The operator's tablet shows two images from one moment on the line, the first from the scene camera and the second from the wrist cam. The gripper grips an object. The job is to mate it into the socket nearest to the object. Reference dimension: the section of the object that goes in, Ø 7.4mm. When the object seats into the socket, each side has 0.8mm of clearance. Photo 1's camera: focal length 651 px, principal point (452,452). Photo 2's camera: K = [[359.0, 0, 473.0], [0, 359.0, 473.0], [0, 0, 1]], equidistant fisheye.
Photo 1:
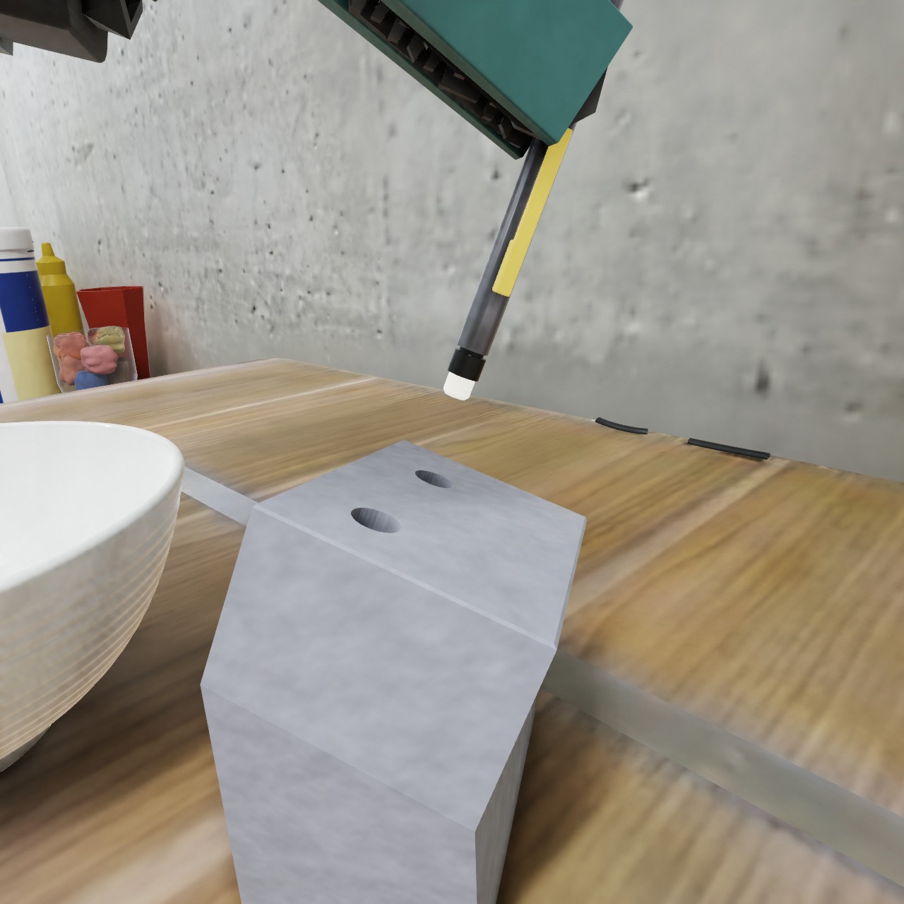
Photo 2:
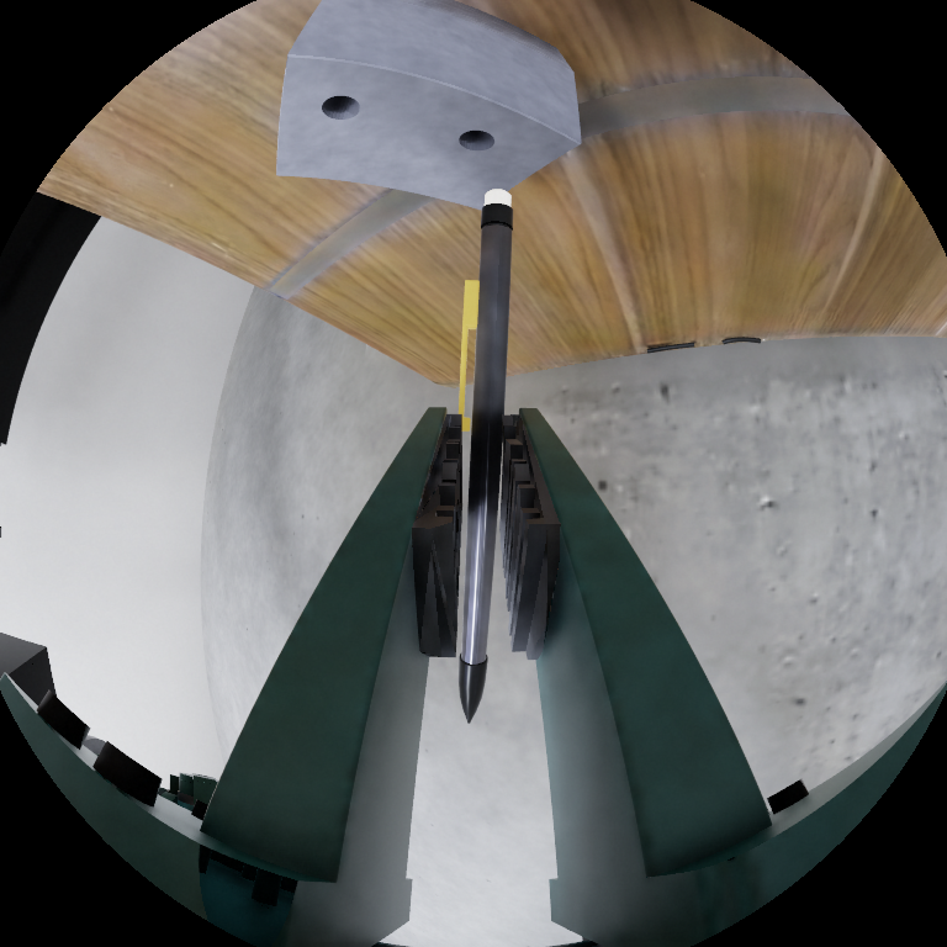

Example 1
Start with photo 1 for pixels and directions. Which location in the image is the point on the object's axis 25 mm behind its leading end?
(495,288)

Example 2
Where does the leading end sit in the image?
(454,396)

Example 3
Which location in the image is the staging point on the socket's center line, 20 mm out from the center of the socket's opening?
(464,395)

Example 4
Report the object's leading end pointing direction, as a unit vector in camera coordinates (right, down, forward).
[-0.35, 0.91, 0.23]

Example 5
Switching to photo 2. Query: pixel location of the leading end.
(498,193)

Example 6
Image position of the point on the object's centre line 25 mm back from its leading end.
(494,285)

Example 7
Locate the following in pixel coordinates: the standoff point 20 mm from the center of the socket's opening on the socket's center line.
(472,198)

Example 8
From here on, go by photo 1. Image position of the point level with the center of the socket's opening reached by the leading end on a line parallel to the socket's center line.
(428,469)

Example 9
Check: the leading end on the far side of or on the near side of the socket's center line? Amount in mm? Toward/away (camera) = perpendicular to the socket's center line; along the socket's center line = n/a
6 mm to the far side

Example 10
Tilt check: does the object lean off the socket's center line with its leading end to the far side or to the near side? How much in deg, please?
0.7 degrees to the near side

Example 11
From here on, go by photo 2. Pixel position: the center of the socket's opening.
(476,140)

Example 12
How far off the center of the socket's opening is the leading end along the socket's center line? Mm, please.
18 mm

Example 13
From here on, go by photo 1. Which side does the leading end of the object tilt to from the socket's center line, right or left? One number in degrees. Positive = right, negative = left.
-0.7

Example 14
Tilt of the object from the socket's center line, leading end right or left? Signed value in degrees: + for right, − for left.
-0.7

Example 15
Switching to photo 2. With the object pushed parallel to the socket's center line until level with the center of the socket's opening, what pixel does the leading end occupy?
(500,141)

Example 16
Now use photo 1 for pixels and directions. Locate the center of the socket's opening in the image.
(434,479)

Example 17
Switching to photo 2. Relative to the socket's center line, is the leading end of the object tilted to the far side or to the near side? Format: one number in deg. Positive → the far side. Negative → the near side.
-0.9

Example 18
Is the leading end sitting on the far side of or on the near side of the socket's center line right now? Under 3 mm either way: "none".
none
